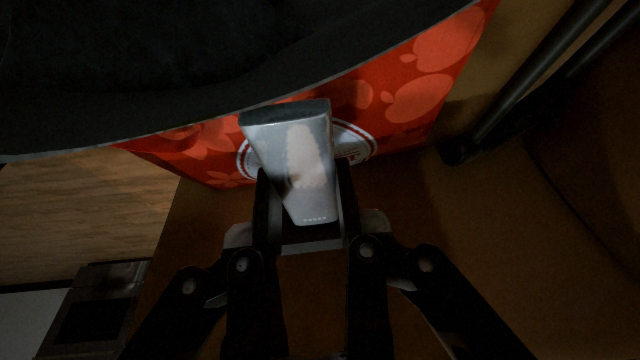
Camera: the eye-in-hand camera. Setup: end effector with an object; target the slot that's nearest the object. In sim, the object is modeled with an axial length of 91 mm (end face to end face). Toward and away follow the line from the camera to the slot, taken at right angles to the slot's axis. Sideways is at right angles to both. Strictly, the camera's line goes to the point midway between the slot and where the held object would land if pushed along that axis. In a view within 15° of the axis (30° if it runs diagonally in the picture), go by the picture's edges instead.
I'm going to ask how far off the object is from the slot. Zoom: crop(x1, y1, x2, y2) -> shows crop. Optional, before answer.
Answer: crop(220, 50, 440, 270)
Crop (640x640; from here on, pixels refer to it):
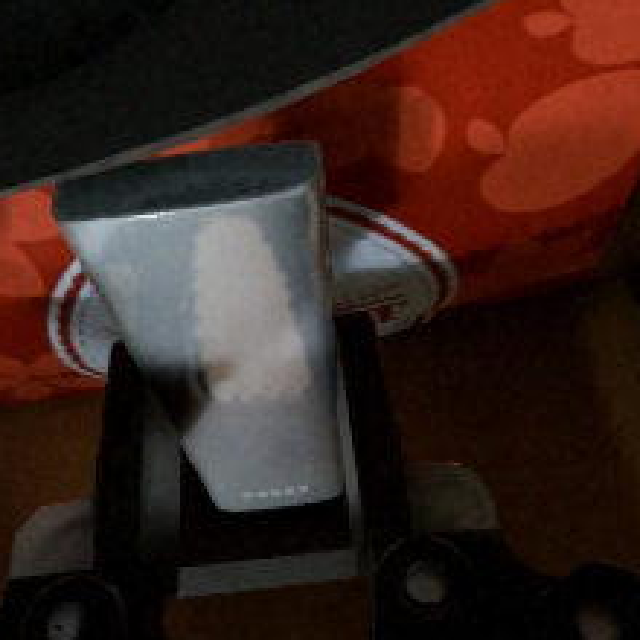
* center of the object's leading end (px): (279, 488)
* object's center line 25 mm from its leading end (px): (265, 441)
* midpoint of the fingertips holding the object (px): (247, 359)
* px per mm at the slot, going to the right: 4.0
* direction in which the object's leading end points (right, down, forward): [0.10, 0.53, 0.84]
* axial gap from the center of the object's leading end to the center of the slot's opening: 10 mm
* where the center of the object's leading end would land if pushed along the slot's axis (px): (284, 503)
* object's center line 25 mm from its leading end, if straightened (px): (263, 440)
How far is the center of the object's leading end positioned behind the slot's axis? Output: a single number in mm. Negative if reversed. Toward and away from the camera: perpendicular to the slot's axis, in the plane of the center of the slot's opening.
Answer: -2
